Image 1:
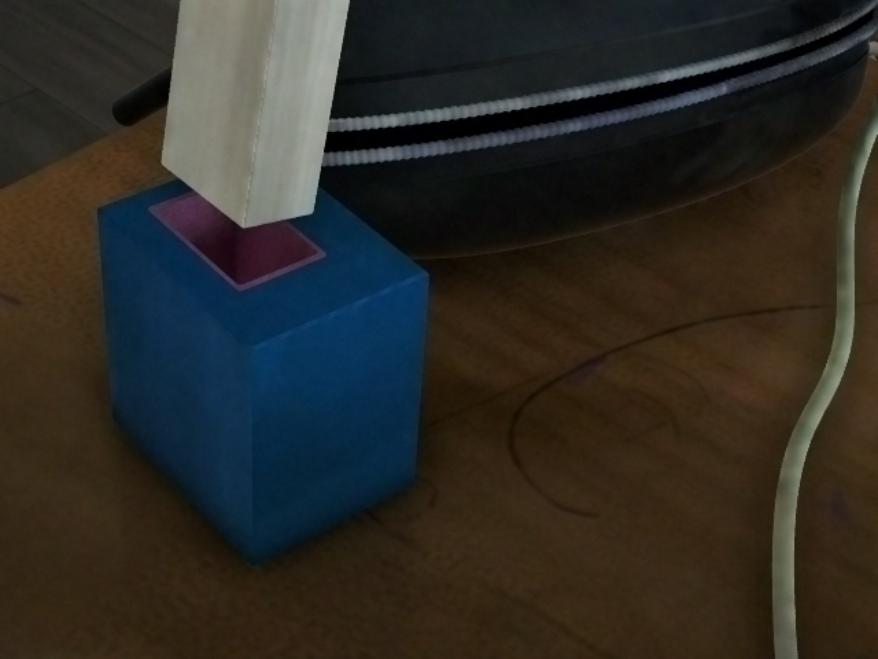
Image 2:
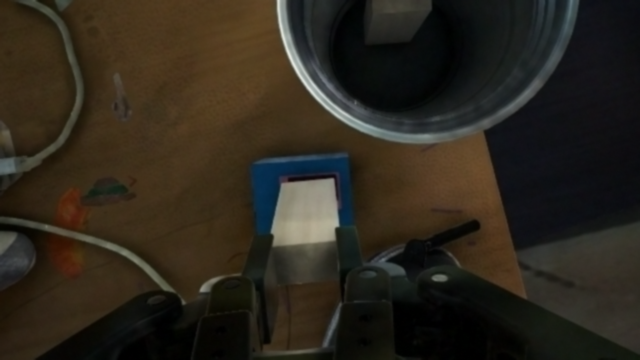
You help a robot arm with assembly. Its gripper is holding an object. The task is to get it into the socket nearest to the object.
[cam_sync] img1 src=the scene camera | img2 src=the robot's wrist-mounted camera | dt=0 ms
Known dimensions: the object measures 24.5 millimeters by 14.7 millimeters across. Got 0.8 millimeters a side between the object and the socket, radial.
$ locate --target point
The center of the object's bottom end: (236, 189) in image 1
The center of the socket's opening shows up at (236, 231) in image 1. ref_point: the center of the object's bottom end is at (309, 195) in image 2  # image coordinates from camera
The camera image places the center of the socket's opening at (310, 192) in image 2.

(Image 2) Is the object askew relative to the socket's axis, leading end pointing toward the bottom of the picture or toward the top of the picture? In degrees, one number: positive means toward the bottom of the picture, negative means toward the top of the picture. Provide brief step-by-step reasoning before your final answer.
Leading end at (309, 195)
50 mm back along its center line: (307, 235)
If it were straight, that would be at (301, 212)
The difference has a component of 24.2 px toward the bottom of the picture
At about 2.63 px/mm, that's 24.2 / 2.63 = 9.2 mm
Its rear end leans asin(9.2 / 50) = 11° that way, so its leading end points toward the top of the picture
Final answer: -11
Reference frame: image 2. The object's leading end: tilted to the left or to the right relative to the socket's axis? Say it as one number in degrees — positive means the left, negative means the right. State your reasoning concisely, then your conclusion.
Leading end at (309, 195)
50 mm back along its center line: (307, 235)
If it were straight, that would be at (301, 212)
The difference has a component of 5.7 px to the right
At about 2.66 px/mm, that's 5.7 / 2.66 = 2.1 mm
Its rear end leans asin(2.1 / 50) = 2° that way, so its leading end points to the left
Final answer: 2
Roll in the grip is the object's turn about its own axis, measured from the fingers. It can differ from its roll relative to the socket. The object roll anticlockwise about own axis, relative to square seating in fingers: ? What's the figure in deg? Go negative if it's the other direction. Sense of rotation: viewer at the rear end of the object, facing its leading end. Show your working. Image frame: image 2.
Across its leading end, its midline runs from (283, 197) to (335, 192)
Square in the fingers, that would run from (283, 197) to (335, 193)
So it's rolled about 1° anticlockwise
Final answer: 1
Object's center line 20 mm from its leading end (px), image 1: (252, 80)
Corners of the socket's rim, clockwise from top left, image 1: (154, 210), (233, 181), (319, 252), (239, 285)
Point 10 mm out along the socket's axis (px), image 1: (235, 182)
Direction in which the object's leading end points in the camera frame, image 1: [-0.19, 0.85, 0.50]
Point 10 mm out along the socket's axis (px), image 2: (309, 195)
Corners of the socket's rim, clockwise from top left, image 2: (281, 177), (336, 173), (338, 207), (284, 211)
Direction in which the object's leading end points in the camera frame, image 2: [0.00, -0.28, 0.96]
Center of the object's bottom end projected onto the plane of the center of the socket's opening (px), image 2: (310, 193)
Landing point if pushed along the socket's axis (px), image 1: (236, 231)
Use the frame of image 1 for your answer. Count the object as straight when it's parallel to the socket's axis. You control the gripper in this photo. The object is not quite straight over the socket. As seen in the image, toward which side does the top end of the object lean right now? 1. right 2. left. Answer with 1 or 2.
1
